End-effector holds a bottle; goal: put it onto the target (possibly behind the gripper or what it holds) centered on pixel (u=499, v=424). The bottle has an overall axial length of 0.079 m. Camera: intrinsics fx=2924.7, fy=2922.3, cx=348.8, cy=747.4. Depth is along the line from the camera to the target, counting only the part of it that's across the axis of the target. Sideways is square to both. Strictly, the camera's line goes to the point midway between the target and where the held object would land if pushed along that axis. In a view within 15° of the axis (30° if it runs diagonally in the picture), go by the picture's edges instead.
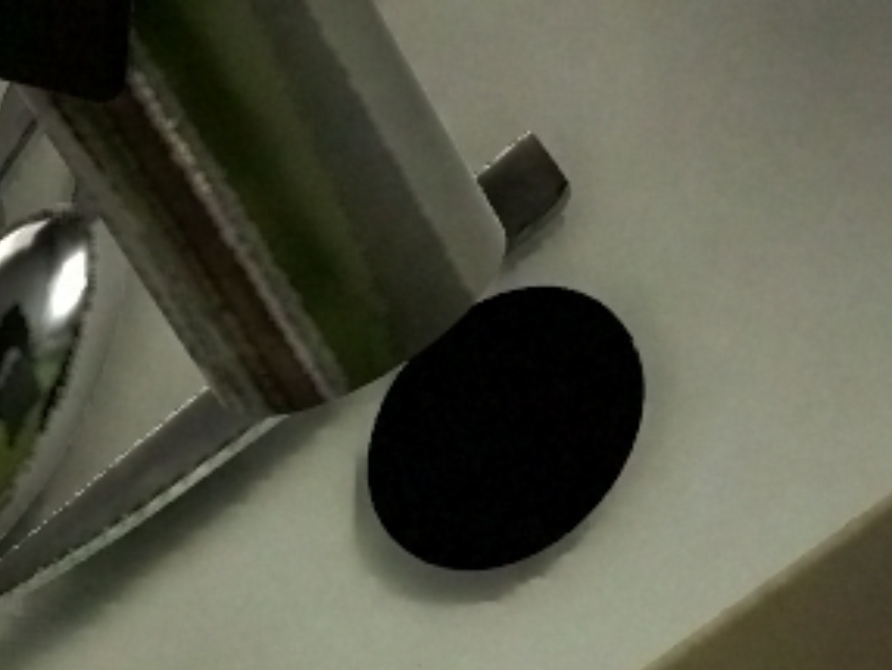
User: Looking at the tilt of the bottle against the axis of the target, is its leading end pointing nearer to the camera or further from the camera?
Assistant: Nearer
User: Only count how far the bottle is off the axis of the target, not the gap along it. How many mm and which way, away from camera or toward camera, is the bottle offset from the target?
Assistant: 1.6 mm toward the camera.
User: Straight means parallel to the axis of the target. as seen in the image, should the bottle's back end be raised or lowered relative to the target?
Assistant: it should be lowered.
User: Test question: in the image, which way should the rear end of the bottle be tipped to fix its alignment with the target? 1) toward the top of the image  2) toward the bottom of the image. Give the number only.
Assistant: 2
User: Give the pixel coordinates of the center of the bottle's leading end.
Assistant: [358, 311]
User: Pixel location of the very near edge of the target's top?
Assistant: [589, 505]
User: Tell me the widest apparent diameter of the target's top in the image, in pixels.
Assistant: 315 px
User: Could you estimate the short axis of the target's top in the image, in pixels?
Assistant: 231 px
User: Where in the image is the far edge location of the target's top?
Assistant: [415, 348]
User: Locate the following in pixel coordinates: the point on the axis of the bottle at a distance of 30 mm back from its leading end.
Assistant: [200, 51]
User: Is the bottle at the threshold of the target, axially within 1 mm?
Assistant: No
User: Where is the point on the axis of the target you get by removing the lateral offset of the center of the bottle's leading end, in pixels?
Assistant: [357, 294]
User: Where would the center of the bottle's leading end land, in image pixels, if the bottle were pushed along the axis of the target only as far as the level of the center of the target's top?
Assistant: [500, 440]
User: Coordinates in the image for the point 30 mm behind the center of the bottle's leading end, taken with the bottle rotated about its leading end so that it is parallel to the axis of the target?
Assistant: [178, 147]
